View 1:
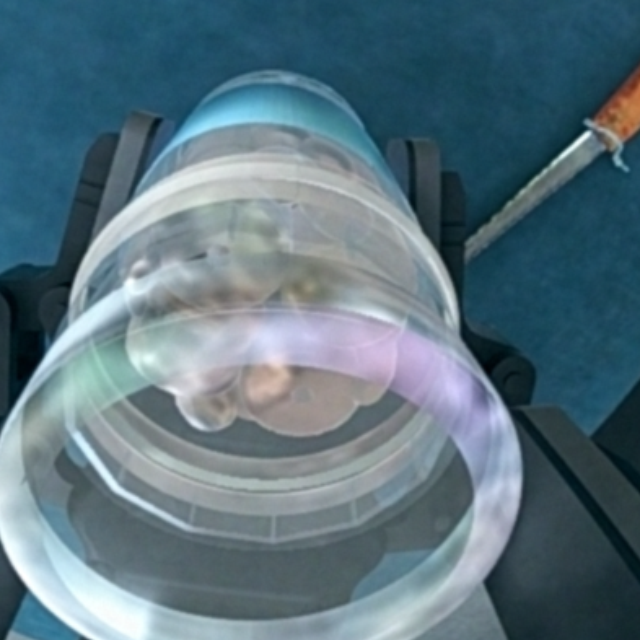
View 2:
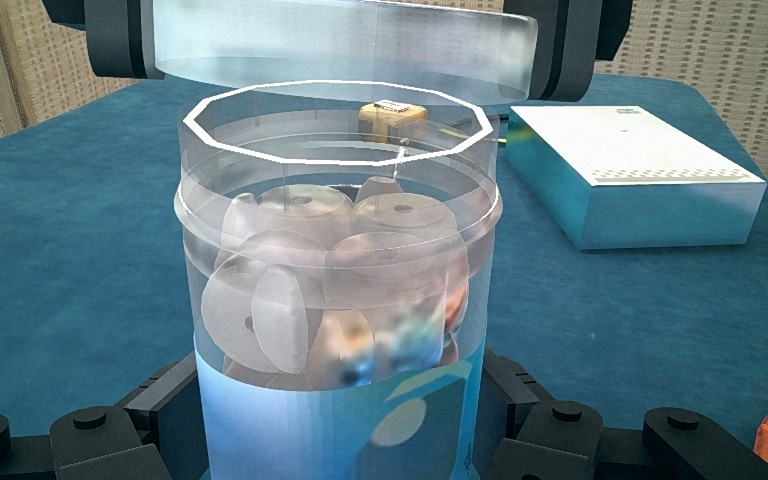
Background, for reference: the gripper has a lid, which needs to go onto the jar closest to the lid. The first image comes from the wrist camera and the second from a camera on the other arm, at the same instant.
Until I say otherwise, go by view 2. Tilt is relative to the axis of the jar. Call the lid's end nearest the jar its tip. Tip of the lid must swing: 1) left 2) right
2

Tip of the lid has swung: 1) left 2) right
1

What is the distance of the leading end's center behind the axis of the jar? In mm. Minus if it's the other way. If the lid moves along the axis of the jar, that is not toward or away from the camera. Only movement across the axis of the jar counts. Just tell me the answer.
-3.4

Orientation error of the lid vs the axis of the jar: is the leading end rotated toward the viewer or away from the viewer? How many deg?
toward, 7.2°

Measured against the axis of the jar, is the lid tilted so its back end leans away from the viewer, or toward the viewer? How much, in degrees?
away, 7.2°
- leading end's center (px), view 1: (257, 483)
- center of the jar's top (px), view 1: (262, 423)
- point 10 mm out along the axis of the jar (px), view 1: (256, 486)
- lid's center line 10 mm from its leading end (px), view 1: (259, 547)
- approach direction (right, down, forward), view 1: [0.14, -0.51, 0.85]
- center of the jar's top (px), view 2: (345, 111)
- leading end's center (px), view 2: (346, 76)
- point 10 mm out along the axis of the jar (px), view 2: (344, 49)
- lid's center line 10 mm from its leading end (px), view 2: (350, 7)
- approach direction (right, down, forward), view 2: [-0.02, 0.89, 0.45]
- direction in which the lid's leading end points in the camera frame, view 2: [-0.09, 0.94, 0.33]
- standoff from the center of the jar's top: 6.6 mm
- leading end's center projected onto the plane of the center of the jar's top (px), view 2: (346, 117)
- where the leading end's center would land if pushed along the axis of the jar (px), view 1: (261, 443)
